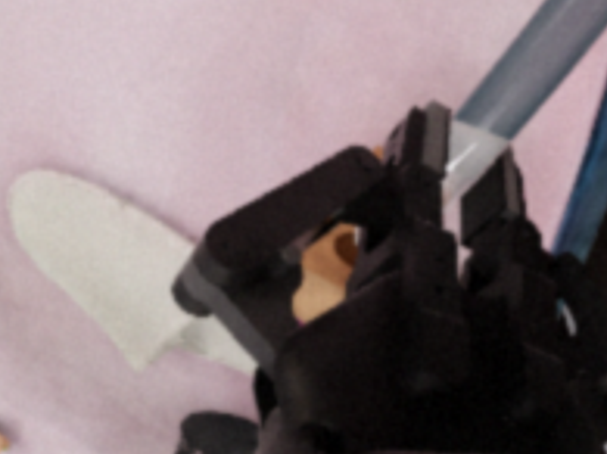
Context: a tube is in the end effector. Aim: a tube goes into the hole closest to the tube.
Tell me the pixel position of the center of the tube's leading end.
(377, 244)
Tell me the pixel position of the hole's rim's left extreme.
(334, 239)
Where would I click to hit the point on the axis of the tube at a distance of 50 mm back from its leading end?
(455, 158)
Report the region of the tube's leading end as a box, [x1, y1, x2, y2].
[353, 223, 400, 266]
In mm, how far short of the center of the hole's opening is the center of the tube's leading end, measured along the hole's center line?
4 mm
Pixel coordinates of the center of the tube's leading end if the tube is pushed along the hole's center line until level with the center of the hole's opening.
(374, 251)
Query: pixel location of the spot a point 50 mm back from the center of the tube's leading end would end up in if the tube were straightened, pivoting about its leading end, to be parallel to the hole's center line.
(422, 135)
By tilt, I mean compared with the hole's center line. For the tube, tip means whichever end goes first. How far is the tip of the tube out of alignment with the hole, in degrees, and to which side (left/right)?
15 degrees, left
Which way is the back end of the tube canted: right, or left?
It's canted right.
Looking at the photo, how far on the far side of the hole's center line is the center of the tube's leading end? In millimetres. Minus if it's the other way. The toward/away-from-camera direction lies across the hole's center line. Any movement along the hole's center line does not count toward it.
3
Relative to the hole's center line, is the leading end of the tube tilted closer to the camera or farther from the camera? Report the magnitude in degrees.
farther, 4°
